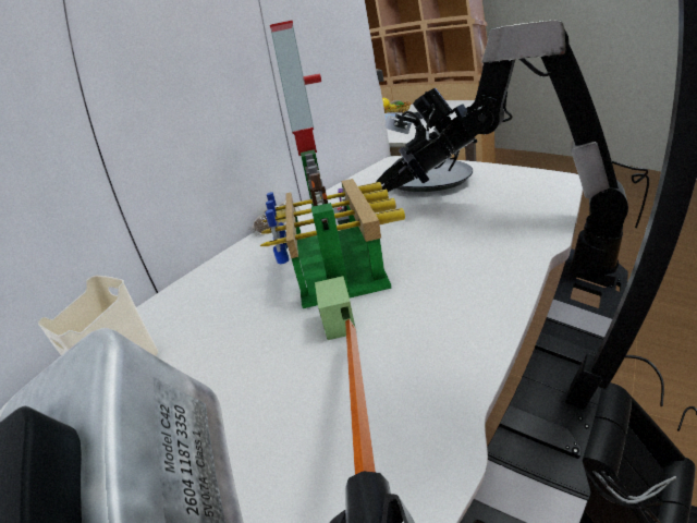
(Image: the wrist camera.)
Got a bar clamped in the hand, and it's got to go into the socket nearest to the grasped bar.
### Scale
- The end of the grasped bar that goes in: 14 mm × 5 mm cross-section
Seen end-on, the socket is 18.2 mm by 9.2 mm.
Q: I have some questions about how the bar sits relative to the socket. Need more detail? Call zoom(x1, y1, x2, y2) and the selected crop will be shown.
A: zoom(310, 260, 420, 370)
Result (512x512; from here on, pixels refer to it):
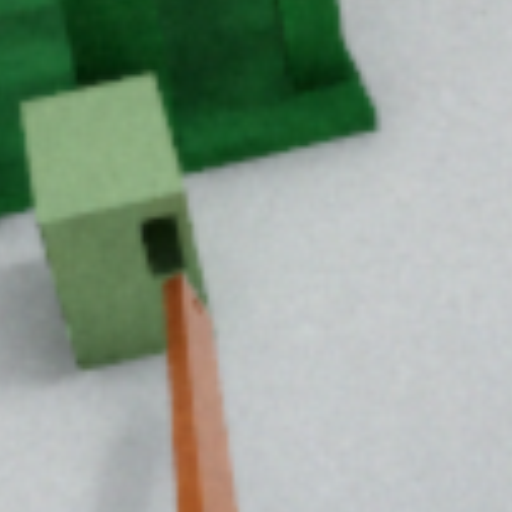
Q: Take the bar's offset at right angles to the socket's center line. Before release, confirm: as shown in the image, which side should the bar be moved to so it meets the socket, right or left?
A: Left
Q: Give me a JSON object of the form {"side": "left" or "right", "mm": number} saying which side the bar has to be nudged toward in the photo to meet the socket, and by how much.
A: {"side": "left", "mm": 3.3}
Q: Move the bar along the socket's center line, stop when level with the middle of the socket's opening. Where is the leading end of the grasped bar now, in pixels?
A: [177, 249]
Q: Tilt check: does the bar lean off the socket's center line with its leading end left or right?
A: Right
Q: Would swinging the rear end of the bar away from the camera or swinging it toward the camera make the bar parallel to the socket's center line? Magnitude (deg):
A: Away, 21 degrees
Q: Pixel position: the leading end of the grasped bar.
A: [185, 283]
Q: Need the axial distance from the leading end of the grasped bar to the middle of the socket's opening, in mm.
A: 13.8 mm
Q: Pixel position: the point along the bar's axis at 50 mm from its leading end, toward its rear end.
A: [192, 356]
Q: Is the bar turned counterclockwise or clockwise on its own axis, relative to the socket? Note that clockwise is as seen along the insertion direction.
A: Counterclockwise
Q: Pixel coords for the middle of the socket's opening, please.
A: [162, 246]
